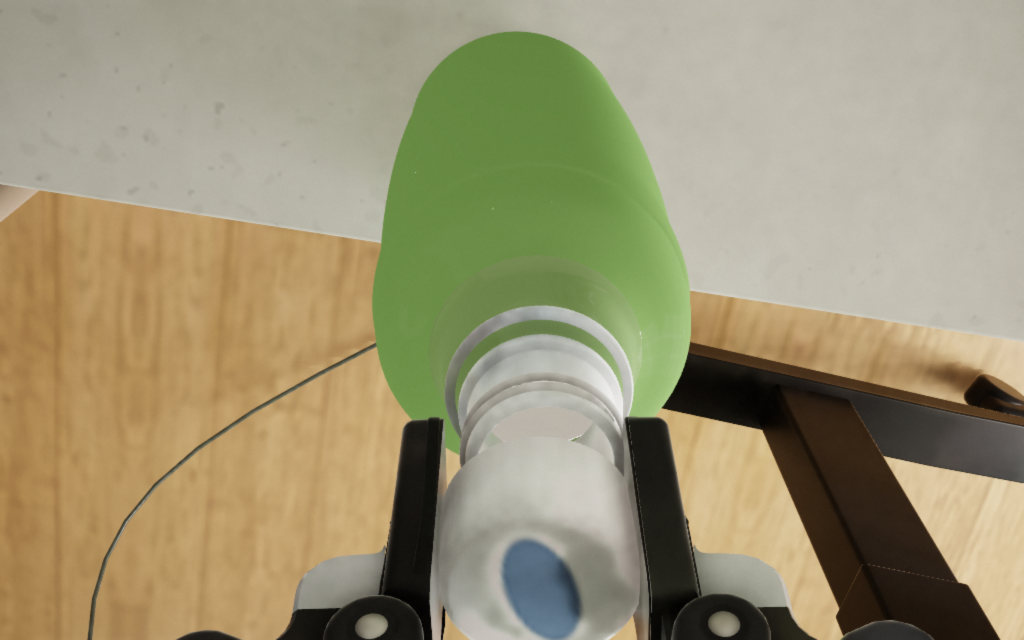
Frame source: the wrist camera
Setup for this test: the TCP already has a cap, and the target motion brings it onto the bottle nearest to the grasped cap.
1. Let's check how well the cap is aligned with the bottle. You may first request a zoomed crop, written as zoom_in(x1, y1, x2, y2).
zoom_in(350, 280, 710, 640)
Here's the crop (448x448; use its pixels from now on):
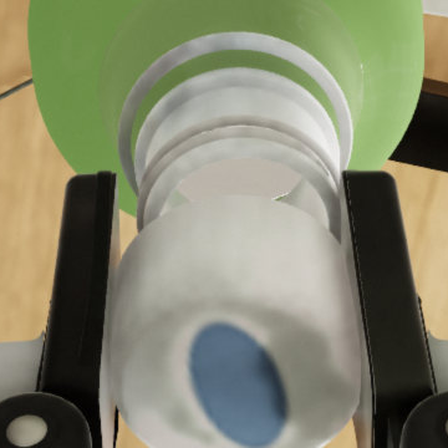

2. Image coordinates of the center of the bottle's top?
[243, 234]

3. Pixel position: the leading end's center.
[233, 291]

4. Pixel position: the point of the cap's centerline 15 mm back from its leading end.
[237, 375]

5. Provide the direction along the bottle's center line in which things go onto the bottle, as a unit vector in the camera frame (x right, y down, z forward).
[-0.01, -0.42, 0.91]

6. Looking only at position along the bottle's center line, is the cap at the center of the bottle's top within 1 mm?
no

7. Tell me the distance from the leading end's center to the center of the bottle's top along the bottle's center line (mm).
6 mm

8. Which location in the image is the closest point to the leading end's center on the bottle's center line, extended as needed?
[245, 260]

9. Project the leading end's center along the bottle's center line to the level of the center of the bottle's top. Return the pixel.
[232, 264]

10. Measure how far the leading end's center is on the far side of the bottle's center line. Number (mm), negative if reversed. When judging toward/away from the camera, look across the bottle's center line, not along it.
4

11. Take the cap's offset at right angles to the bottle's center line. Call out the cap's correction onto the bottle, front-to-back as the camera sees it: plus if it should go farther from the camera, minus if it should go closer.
-4 mm

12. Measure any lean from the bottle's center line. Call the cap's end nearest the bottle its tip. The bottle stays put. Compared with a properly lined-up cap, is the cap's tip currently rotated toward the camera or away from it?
The tip is rotated 5° toward the camera.

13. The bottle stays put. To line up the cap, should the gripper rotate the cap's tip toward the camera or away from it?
Rotate the tip 5° away from the camera.

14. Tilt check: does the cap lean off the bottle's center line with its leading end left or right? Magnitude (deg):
0°

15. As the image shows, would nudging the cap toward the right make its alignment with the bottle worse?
No

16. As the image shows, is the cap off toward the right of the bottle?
No

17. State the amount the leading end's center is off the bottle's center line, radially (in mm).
5 mm

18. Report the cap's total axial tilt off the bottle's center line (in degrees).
5°
